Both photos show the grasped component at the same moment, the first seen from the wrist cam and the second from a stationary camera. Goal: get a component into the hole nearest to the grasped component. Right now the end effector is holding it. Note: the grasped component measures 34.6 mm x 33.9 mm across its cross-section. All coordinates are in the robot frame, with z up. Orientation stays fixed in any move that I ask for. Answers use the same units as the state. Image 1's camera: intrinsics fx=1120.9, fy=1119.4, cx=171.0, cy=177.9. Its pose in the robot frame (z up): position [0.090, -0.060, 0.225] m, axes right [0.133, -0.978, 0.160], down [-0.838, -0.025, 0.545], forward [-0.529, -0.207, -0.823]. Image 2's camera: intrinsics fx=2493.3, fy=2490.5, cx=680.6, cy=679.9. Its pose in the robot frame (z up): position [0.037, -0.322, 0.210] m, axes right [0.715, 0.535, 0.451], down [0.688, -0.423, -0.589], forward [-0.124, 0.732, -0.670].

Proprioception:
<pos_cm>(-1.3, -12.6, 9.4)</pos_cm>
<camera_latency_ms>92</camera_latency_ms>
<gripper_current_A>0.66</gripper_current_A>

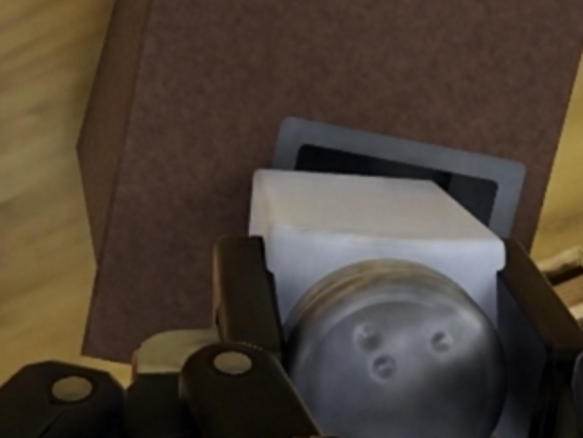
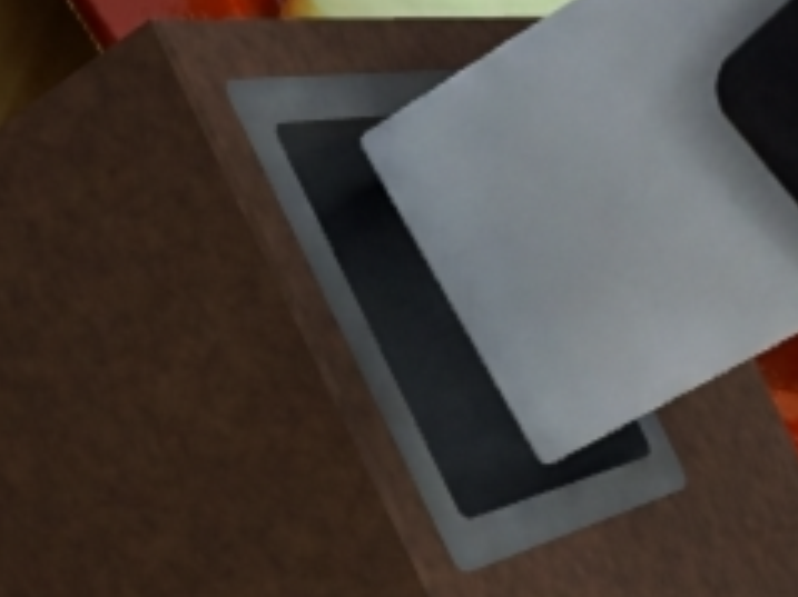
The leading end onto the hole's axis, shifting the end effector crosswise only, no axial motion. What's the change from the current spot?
(0.1, -0.8, 0.1)
